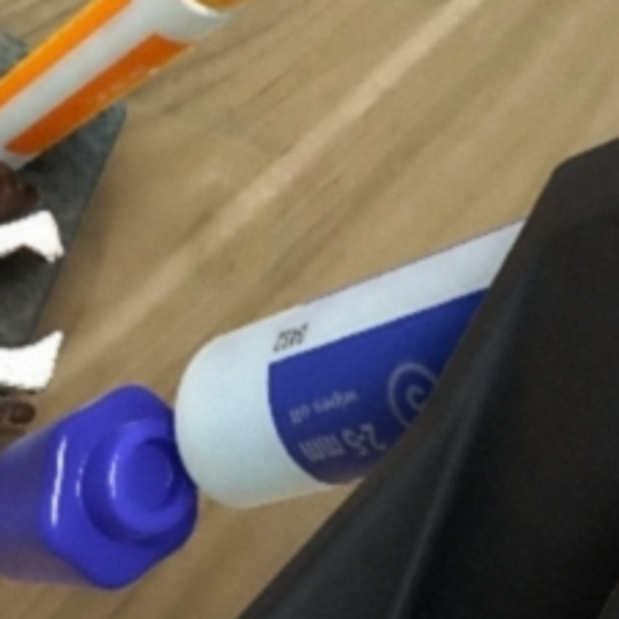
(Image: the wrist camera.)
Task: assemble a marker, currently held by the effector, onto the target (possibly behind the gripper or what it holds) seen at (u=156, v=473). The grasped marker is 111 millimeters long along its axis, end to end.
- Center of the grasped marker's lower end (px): (242,417)
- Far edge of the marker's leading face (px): (304,399)
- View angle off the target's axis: 29 degrees
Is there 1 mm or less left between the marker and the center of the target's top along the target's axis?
No
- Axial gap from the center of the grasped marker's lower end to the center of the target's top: 4 mm
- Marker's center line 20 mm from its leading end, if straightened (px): (351,383)
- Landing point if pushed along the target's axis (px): (224,422)
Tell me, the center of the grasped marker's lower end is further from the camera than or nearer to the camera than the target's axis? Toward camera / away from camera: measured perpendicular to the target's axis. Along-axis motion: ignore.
Further
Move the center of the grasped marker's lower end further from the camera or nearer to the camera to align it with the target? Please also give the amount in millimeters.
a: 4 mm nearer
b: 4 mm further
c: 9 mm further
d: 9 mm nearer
d
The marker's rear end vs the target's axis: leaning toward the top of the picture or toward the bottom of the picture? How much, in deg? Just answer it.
0 degrees
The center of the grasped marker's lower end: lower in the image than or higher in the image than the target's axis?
Higher
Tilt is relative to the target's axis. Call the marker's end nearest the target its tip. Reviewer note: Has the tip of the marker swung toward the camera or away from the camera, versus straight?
The tip has swung 4° toward the camera.
